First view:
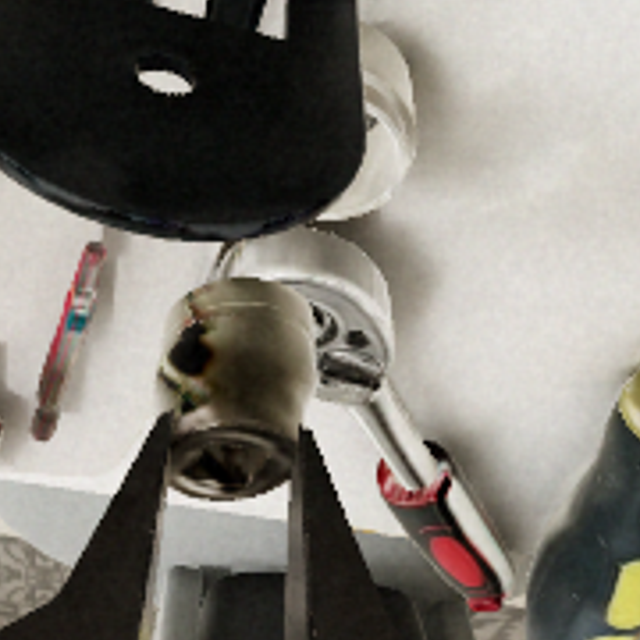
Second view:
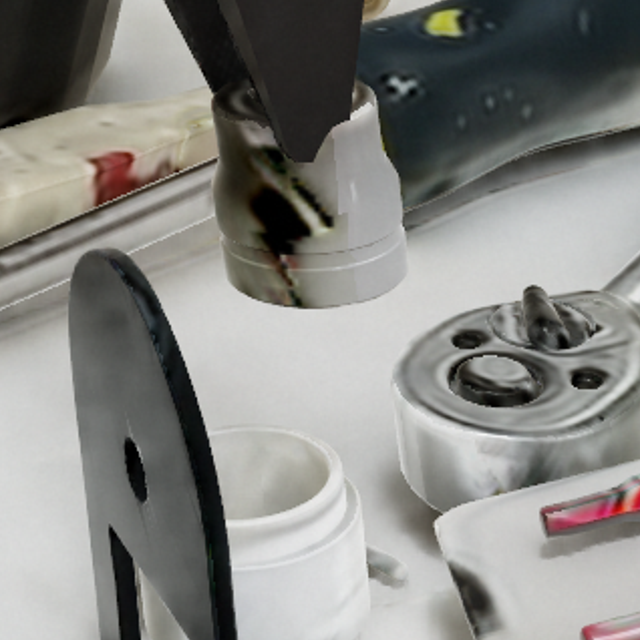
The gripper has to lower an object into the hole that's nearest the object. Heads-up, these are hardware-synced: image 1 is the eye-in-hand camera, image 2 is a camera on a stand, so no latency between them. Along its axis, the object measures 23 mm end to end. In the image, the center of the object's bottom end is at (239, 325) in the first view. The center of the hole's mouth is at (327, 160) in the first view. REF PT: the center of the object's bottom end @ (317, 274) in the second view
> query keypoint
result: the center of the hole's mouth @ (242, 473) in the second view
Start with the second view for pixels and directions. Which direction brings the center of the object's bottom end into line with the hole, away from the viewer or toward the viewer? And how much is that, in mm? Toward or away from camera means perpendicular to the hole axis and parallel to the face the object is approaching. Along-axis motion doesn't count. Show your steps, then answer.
The second view: leading end at (317, 274), hole at (242, 473)
The first view: leading end at (239, 325), hole at (327, 160)
Let g be the gap along the axis, d the offset away from the second view's camera, and s the offset to the right in the second view
s ≈ 10.0 mm
In the second view it looks 21.8 mm out along the axis: 0.87 g + 0.49 d - 0.01 s = 21.8
In the first view it looks -11.4 mm across the axis (right is positive): 0.81 d - 0.58 s = -11.4
Solving: g = 29.1 mm, d = -6.9 mm
Answer: Away, 6.9 mm
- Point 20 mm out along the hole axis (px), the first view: (327, 254)
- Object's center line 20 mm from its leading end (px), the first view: (229, 453)
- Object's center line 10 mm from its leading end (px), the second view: (311, 195)
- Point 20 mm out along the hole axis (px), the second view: (232, 322)
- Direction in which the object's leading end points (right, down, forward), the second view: [0.09, 0.88, 0.46]
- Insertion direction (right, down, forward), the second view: [0.07, 0.88, 0.46]
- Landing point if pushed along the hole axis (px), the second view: (329, 497)
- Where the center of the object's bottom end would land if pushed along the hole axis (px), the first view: (252, 181)

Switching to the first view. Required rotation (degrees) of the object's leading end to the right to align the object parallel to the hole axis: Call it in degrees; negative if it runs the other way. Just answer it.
1

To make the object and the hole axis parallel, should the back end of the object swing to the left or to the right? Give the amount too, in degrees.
Left, 1 deg
